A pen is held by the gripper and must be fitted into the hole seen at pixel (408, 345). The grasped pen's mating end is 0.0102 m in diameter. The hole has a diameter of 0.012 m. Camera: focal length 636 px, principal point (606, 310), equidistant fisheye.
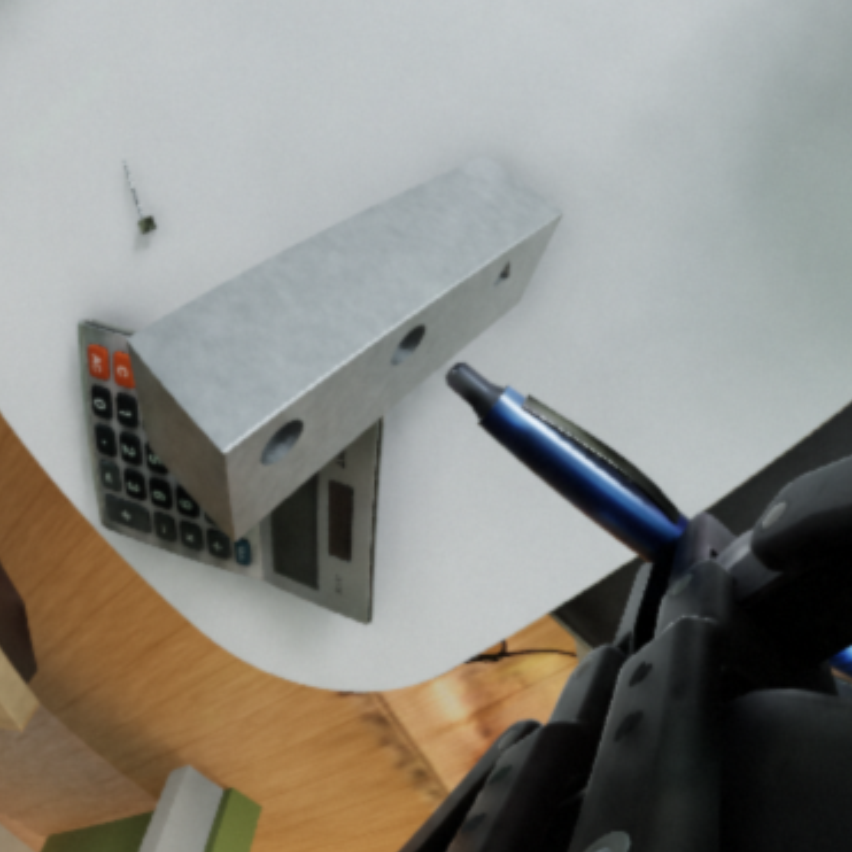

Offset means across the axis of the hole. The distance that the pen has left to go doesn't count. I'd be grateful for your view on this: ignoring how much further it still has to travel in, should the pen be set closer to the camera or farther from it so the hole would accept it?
farther
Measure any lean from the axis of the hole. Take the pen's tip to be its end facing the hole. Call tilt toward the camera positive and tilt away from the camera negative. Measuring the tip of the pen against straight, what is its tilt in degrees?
+13°
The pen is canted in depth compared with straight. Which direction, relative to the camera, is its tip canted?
Toward the camera
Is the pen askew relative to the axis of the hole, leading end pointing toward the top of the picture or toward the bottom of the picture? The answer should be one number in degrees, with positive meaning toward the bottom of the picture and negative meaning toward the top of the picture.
-1
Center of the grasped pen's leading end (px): (450, 368)
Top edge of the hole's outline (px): (424, 325)
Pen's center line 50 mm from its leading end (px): (639, 518)
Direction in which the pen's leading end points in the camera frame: [-0.76, -0.64, -0.11]
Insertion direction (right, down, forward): [-0.80, -0.59, 0.11]
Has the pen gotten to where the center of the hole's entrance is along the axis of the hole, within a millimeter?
No
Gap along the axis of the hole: 16.1 mm
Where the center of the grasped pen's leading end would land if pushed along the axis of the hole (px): (391, 320)
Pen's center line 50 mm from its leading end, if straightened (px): (653, 523)
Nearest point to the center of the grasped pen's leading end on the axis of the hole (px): (460, 388)
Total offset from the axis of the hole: 19.0 mm
